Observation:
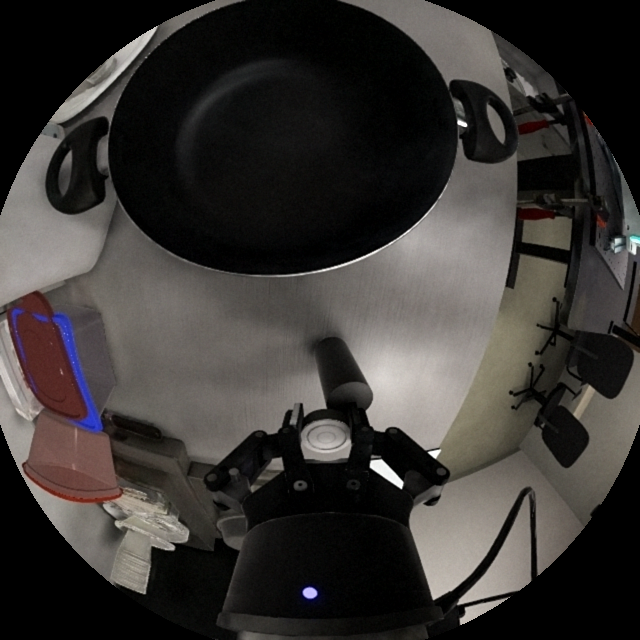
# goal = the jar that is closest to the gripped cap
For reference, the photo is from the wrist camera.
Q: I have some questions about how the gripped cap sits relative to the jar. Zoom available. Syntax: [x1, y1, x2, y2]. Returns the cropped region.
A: [220, 300, 400, 480]
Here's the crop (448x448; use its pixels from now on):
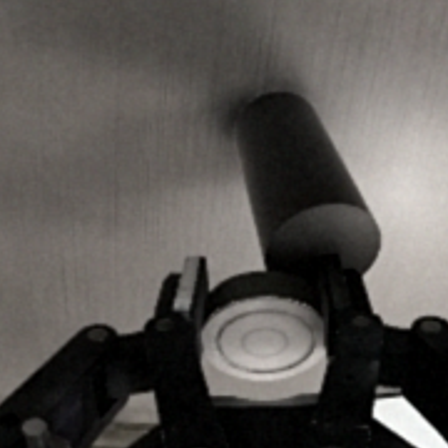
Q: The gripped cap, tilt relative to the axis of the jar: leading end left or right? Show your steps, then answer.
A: Leading end at (263, 314)
10 mm back along its center line: (264, 336)
If it were straight, that would be at (268, 336)
The difference has a component of 3.9 px left
At about 3.16 px/mm, that's 3.9 / 3.16 = 1.2 mm
Its rear end leans asin(1.2 / 10) = 7° that way, so its leading end points right
Answer: Right
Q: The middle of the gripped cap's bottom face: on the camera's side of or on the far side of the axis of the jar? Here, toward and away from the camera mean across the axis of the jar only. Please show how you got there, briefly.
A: Leading end at (263, 314), jar at (324, 253)
Gap along the axis ≈ 9.9 mm
Pushed straight on, it lands at (259, 294)
Its miss has a component of 21.2 px away from the camera
Scale that way ≈ 2.08 px/mm
Offset = 21.2 / 2.08 = 10.2 mm
Answer: Far side
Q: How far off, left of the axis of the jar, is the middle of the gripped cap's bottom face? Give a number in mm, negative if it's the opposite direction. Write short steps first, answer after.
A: Leading end at (263, 314), jar at (324, 253)
Gap along the axis ≈ 9.9 mm
Pushed straight on, it lands at (259, 294)
Its miss has a component of 73.9 px left
Scale that way ≈ 2.97 px/mm
Offset = 73.9 / 2.97 = 24.9 mm
Answer: 24.9
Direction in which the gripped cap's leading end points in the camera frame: [-0.01, -0.36, 0.93]
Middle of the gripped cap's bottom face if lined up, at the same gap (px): (331, 272)
